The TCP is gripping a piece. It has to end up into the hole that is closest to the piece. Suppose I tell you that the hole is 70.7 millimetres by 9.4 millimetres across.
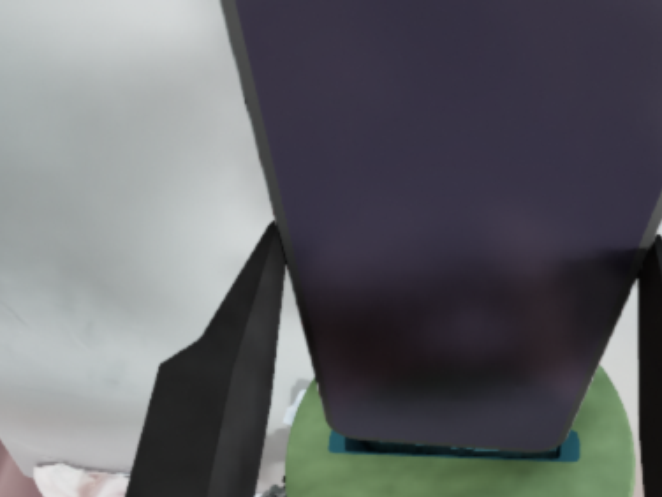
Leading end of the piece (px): [443, 436]
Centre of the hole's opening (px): [447, 441]
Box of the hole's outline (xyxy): [342, 424, 561, 459]
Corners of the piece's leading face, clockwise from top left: [346, 418], [544, 432], [547, 455], [341, 440]
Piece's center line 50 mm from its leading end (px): [451, 326]
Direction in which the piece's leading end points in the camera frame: [0.02, 0.65, 0.76]
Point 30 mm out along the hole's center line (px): [432, 405]
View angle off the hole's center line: 20°
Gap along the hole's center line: 10.6 mm
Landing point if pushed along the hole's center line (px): [448, 447]
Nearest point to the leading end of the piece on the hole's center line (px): [442, 429]
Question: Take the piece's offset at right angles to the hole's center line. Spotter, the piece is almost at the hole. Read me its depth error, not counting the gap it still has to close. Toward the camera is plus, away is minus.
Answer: +2.0 mm
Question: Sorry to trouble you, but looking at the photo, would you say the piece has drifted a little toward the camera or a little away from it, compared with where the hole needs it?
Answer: toward
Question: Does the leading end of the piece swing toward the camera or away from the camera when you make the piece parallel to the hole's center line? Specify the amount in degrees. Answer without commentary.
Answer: Away, 6°
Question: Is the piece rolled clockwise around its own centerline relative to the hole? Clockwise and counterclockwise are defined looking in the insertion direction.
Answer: No
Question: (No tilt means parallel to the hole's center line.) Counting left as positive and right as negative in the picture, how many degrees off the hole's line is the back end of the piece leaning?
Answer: -14°
